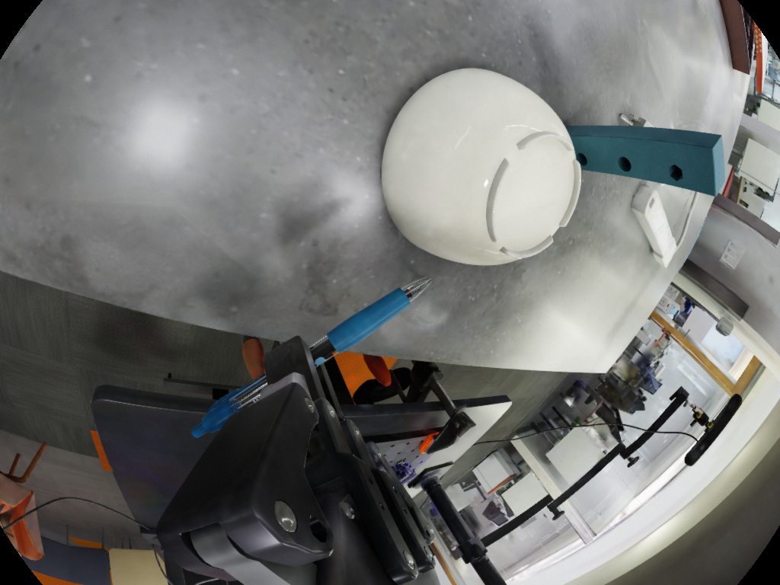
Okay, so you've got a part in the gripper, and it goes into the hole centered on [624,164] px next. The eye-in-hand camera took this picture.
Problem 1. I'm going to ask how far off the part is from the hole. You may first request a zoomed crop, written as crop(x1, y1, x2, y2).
crop(250, 20, 700, 470)
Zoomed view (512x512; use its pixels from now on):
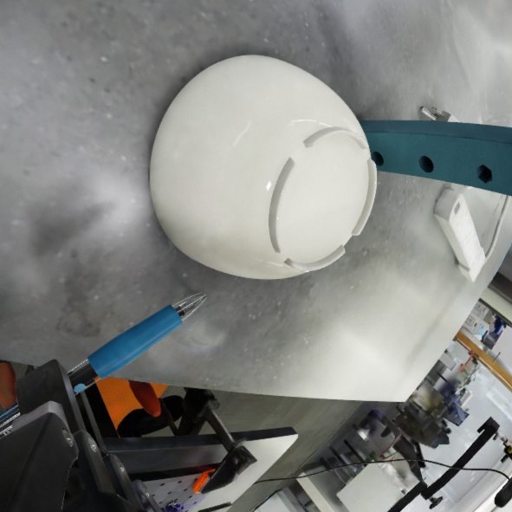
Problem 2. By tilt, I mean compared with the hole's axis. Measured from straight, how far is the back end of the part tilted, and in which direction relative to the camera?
8°, toward the camera
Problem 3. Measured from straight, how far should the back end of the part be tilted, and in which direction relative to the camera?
8°, away from the camera
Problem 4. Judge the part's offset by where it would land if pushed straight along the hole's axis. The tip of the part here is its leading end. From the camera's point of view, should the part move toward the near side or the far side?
Toward the far side.
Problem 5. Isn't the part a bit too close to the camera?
Yes
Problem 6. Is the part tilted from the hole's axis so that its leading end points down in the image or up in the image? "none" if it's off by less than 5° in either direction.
none
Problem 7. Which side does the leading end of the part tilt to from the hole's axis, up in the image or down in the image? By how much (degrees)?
Down, 1°
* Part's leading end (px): x=204, y=295
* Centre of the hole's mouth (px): x=426, y=164
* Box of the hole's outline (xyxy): [418, 155, 433, 172]
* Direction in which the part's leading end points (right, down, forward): [0.83, -0.54, 0.15]
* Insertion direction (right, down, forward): [0.82, -0.58, 0.01]
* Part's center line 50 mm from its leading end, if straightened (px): x=106, y=364
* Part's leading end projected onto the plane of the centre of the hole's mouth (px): x=413, y=142
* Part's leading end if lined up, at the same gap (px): x=222, y=322
